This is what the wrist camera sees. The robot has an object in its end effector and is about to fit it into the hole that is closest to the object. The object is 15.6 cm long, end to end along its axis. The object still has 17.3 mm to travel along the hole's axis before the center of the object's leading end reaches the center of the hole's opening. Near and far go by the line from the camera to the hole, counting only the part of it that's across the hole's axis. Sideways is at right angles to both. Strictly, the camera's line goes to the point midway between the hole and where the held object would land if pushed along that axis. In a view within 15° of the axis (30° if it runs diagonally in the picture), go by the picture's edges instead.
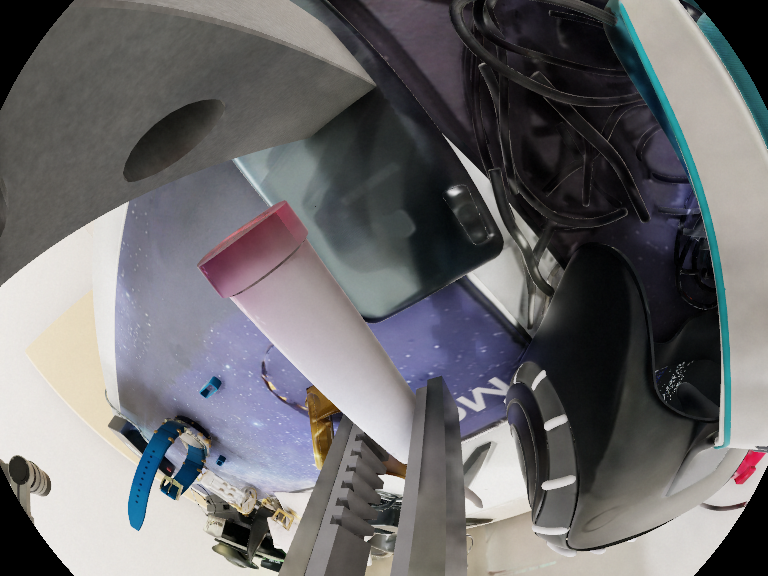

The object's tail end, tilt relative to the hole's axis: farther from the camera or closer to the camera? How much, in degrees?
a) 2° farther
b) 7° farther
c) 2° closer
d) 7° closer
b
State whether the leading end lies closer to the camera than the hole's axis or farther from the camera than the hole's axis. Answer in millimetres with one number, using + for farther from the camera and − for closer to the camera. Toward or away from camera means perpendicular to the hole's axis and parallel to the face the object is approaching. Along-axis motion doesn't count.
3
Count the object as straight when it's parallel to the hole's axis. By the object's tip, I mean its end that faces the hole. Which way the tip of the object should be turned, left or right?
It should be turned to the left.
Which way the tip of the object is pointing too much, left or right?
It points too much to the right.
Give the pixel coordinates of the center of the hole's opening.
x=174, y=139
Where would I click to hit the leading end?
x=239, y=228
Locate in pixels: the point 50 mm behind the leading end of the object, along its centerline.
x=389, y=415
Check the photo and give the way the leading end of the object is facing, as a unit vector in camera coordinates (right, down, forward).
[-0.46, -0.76, -0.46]
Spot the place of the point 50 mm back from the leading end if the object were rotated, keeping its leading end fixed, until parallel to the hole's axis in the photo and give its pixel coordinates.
x=416, y=418
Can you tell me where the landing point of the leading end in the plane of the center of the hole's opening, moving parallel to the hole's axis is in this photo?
x=177, y=146
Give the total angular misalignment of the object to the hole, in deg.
8°
